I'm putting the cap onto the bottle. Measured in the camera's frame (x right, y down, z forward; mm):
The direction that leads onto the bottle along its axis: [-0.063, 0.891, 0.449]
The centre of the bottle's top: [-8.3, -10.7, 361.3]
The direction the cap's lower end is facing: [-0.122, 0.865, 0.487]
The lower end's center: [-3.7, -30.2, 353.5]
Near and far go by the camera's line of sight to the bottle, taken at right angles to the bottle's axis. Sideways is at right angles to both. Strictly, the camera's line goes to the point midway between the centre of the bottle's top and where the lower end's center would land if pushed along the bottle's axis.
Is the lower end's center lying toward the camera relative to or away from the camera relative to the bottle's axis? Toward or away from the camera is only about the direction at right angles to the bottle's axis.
Away

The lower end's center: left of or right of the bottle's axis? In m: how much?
Right, 0.003 m

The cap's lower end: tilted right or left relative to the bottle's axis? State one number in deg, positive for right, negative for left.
-3

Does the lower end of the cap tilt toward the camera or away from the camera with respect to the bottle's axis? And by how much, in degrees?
Away, 3 degrees
